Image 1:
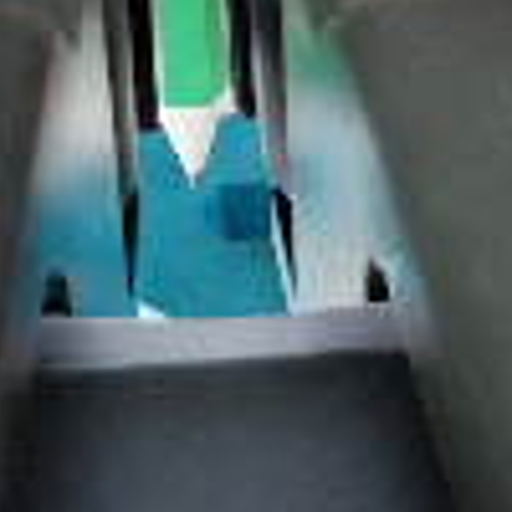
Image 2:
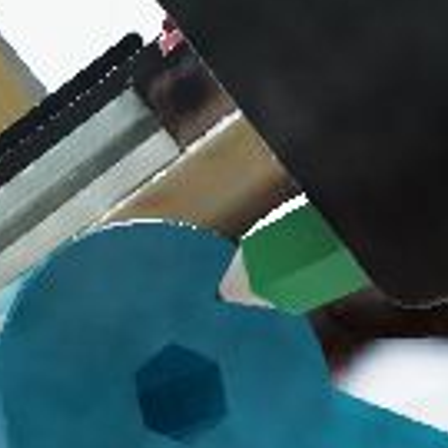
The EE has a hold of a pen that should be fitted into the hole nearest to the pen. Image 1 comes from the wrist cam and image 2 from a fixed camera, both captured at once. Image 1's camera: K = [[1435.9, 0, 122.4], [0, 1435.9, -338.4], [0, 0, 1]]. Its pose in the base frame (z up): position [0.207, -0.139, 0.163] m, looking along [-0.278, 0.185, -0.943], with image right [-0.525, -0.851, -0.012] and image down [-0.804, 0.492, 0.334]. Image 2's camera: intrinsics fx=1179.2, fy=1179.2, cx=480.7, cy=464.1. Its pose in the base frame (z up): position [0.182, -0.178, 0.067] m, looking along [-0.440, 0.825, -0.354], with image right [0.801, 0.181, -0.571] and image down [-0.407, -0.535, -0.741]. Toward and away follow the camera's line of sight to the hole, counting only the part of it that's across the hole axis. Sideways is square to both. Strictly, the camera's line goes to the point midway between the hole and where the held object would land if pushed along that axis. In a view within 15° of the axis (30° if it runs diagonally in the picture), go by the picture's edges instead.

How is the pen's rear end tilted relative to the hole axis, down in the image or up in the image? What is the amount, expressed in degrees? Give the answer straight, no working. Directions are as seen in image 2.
0.1 degrees down

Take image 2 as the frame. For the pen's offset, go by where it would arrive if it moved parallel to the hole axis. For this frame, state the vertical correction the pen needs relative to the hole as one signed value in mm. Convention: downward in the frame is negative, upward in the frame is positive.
-6.1 mm

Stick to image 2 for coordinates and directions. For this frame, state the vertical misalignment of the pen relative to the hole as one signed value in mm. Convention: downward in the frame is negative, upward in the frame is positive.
+6.1 mm
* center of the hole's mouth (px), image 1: (244, 210)
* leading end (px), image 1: (195, 188)
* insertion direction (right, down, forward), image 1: [0.08, 0.94, 0.33]
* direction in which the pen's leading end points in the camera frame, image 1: [0.08, 0.94, 0.33]
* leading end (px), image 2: (214, 297)
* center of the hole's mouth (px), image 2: (182, 394)
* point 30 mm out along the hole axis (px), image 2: (383, 318)
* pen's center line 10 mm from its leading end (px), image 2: (276, 267)
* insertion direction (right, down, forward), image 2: [-0.63, 0.12, 0.77]
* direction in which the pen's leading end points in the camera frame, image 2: [-0.63, 0.12, 0.77]
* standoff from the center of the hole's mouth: 7.1 mm
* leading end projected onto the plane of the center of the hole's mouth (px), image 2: (177, 316)
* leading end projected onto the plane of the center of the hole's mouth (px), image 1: (200, 251)

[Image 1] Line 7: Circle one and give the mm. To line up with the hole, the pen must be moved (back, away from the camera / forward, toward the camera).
Back, away from the camera, 5.1 mm

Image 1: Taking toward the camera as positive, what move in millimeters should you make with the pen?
-5.1 mm

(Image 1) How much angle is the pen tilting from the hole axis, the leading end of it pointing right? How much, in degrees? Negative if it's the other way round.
-0.2
